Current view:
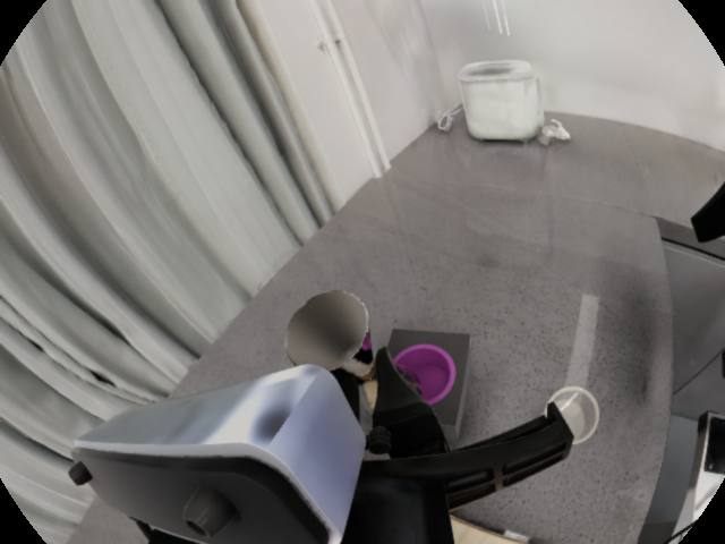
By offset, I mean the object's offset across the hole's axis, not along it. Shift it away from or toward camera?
Away
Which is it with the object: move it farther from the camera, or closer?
Move it farther from the camera, 15.3 mm.
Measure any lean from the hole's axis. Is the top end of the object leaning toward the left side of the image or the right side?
Left side
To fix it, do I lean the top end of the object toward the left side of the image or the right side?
Right side
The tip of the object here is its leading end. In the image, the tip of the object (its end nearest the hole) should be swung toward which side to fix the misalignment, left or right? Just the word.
left
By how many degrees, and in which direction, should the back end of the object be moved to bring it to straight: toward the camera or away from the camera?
6°, away from the camera
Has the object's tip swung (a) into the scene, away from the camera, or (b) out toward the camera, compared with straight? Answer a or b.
a
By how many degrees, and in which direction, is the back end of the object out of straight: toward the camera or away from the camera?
6°, toward the camera
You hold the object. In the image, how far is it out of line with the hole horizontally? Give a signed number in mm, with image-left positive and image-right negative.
+27.8 mm
